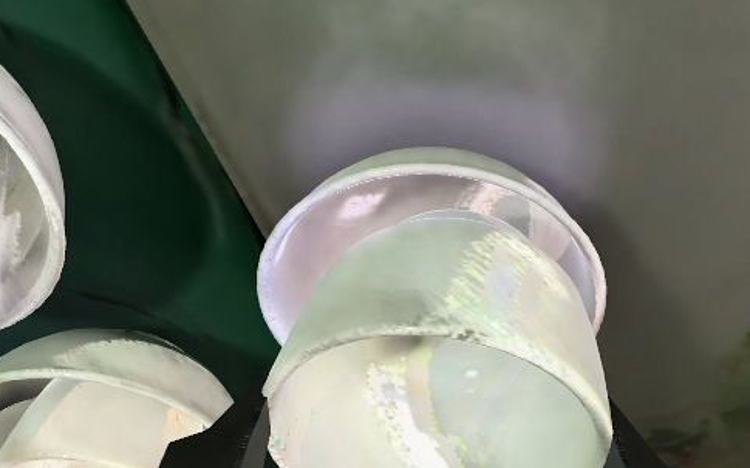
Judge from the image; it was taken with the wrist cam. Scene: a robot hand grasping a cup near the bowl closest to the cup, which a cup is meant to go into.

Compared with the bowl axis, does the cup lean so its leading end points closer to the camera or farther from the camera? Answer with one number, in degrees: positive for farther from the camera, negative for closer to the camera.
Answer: -1
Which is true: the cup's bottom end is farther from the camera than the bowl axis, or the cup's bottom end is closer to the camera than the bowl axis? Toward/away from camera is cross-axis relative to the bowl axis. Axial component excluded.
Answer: closer
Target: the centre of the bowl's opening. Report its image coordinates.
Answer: [431, 306]
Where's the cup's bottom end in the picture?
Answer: [459, 275]
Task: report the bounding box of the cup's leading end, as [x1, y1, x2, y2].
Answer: [372, 208, 546, 334]
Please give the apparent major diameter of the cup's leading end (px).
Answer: 175
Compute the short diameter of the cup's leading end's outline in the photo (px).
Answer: 125
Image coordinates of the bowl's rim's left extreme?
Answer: [266, 297]
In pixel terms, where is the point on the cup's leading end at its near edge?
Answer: [463, 208]
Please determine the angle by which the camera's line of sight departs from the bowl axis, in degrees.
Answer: 45
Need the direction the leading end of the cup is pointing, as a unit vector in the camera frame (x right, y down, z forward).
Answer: [0.09, -0.68, 0.73]
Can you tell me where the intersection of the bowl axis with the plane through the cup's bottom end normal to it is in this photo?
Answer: [430, 318]
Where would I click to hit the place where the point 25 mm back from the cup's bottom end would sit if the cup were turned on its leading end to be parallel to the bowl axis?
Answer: [456, 353]
